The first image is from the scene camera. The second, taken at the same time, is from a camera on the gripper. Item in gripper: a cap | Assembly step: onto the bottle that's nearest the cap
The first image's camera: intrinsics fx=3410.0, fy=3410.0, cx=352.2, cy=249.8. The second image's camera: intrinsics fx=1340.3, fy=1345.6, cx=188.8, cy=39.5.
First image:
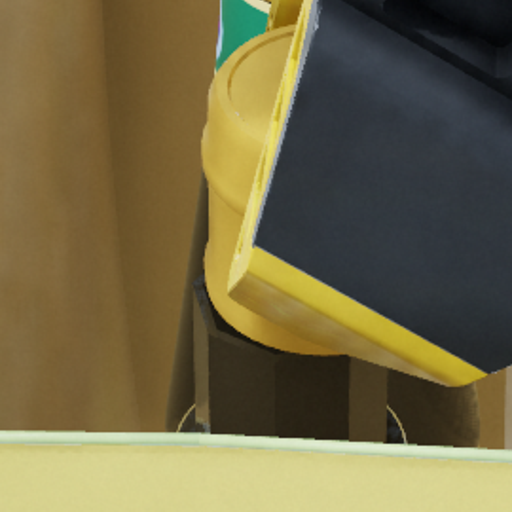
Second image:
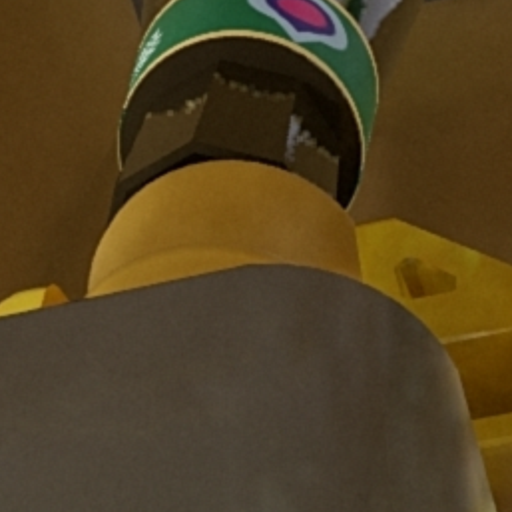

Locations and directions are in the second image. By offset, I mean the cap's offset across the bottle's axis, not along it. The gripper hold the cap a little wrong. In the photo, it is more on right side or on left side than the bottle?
Right side
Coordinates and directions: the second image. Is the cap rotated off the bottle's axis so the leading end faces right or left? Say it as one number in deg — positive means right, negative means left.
-1
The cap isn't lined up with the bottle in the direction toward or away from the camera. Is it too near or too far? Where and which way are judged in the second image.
Too far
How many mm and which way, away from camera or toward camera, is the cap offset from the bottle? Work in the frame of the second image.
3.2 mm away from the camera.
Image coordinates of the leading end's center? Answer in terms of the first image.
(323, 275)
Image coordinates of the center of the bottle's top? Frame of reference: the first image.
(291, 294)
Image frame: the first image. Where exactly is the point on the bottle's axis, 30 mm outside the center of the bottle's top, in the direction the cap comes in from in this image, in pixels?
(289, 130)
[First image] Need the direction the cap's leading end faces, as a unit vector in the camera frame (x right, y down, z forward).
[-0.01, 0.76, 0.65]
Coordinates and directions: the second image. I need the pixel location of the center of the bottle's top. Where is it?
(213, 253)
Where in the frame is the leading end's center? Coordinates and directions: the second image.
(235, 293)
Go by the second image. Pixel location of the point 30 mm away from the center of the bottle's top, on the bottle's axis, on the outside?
(178, 389)
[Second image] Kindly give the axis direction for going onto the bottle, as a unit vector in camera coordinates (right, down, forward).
[0.13, -0.29, 0.95]
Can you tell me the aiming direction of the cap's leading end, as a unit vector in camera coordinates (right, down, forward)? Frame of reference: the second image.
[0.12, -0.29, 0.95]
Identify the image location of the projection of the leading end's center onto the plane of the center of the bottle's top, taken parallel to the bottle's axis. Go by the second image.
(237, 284)
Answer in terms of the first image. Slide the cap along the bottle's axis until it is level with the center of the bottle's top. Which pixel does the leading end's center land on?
(323, 288)
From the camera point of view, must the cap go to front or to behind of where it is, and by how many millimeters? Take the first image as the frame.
To front, 1.3 mm
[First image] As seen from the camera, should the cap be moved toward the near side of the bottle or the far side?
near
